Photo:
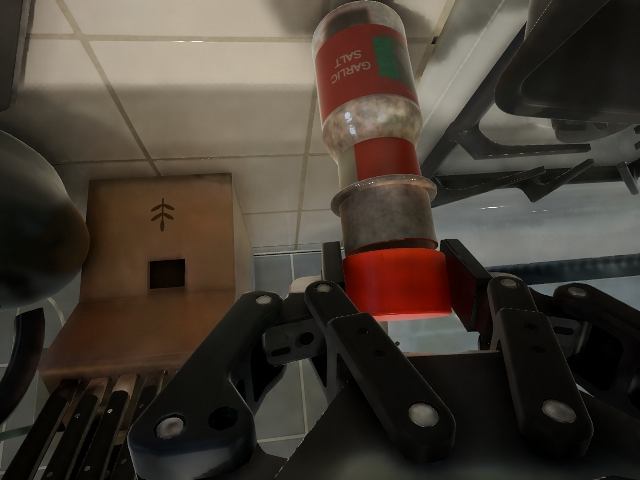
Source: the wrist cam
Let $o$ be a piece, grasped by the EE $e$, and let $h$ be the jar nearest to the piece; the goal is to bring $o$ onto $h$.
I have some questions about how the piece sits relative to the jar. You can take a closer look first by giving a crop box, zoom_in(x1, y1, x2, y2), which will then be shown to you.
zoom_in(290, 180, 480, 370)
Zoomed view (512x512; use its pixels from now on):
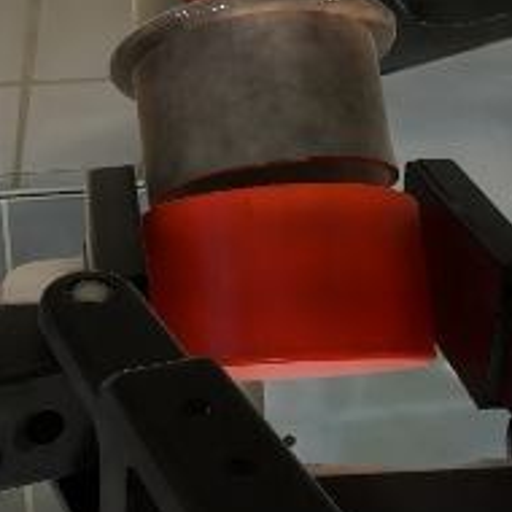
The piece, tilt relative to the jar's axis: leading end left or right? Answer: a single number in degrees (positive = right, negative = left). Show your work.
Leading end at (272, 215)
20 mm back along its center line: (284, 348)
If it were straight, that would be at (293, 346)
The difference has a component of 9.0 px left
At about 6.87 px/mm, that's 9.0 / 6.87 = 1.3 mm
Its tail end leans asin(1.3 / 20) = 4° that way, so its leading end points right
Final answer: 4
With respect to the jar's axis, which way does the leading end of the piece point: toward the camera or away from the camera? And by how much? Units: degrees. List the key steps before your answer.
If it were straight, the piece would be seen about 76° from end-on
It's seen about 79° from end-on
Its tail end leans 79 - 76 = 3° away from the camera, so its leading end points toward the camera
Final answer: Toward, 3°
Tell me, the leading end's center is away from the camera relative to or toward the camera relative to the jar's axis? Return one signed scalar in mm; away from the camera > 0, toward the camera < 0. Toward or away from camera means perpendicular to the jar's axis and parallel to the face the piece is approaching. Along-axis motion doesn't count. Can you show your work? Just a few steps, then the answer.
Leading end at (272, 215), jar at (272, 196)
Gap along the axis ≈ 2.4 mm
Pushed straight on, it lands at (269, 200)
Its miss has a component of 3.8 px away from the camera
Scale that way ≈ 1.65 px/mm
Offset = 3.8 / 1.65 = 2.3 mm
Final answer: 2.3
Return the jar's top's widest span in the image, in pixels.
253 px
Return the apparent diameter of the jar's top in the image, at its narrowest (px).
63 px
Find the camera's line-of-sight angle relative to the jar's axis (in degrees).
75°
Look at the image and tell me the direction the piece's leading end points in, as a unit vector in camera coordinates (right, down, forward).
[-0.04, -0.97, 0.26]
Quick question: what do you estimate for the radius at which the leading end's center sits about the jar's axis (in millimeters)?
2.3 mm
